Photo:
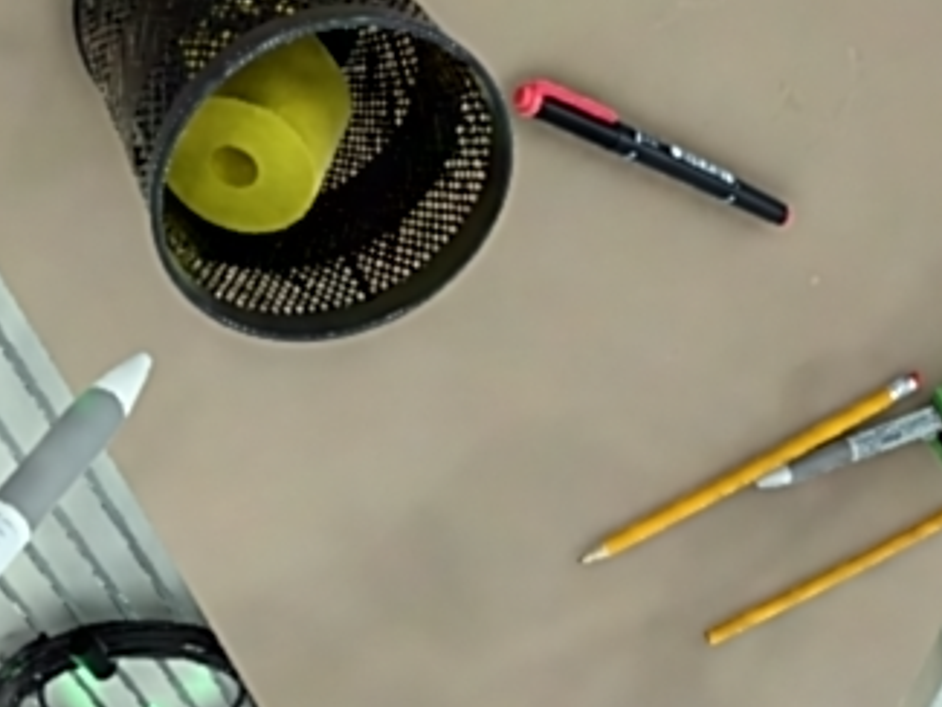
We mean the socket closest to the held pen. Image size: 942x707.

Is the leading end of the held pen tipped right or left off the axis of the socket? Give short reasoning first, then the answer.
Leading end at [144, 358]
30 mm back along its center line: [66, 450]
If it were straight, that would be at [86, 464]
The difference has a component of 24.3 px left
At about 5.15 px/mm, that's 24.3 / 5.15 = 4.7 mm
Its tail end leans asin(4.7 / 30) = 9° that way, so its leading end points right
Answer: Right
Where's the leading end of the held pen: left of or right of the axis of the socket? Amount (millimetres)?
2.9 mm right
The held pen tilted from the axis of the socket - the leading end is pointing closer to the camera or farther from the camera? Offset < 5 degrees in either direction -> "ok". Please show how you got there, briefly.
Leading end at [144, 358]
30 mm back along its center line: [66, 450]
If it were straight, that would be at [86, 464]
The difference has a component of 0.6 px closer to the camera
At about 2.83 px/mm, that's 0.6 / 2.83 = 0.2 mm
Its tail end leans asin(0.2 / 30) = 0° that way
Answer: ok
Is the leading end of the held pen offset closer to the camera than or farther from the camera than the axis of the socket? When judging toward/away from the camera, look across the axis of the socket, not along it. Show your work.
Leading end at [144, 358], socket at [234, 166]
Gap along the axis ≈ 61.2 mm
Pushed straight in, it lands at [239, 182]
Its miss has a component of 11.3 px farther from the camera
Scale that way ≈ 3.09 px/mm
Offset = 11.3 / 3.09 = 3.7 mm
Answer: Farther
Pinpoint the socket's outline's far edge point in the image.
[225, 183]
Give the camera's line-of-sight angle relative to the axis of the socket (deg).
42
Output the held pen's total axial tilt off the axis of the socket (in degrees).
9
